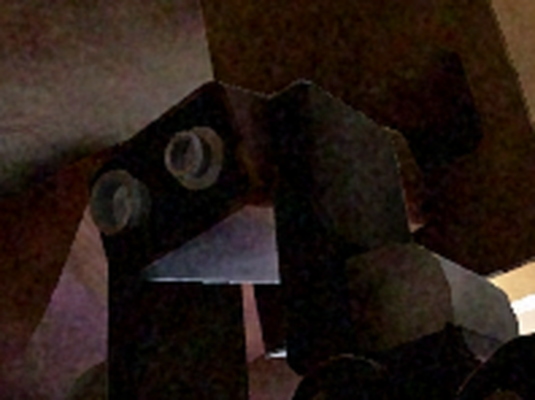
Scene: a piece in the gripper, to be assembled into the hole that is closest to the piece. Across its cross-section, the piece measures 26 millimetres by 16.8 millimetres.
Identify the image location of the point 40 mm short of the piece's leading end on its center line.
[188, 186]

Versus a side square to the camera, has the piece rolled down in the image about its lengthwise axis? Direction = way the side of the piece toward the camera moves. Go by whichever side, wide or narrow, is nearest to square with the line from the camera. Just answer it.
no

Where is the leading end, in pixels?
[356, 208]

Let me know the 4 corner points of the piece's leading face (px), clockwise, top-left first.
[280, 200], [400, 123], [441, 216], [313, 288]

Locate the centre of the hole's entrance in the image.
[401, 127]

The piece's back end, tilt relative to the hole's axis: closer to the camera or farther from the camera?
closer

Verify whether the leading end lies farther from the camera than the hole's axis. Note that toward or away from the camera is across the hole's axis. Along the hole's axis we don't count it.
yes

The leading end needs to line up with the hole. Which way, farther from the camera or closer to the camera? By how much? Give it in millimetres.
closer, 3.5 mm

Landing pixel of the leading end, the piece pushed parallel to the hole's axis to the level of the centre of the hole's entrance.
[364, 209]

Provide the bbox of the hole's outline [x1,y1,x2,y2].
[325, 41, 488, 209]

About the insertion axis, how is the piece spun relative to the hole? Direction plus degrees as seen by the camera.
CCW 8°

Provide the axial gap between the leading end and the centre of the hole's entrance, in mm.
2.3 mm

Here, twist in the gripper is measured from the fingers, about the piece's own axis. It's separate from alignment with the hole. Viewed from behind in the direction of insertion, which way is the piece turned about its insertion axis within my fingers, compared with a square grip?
Anticlockwise
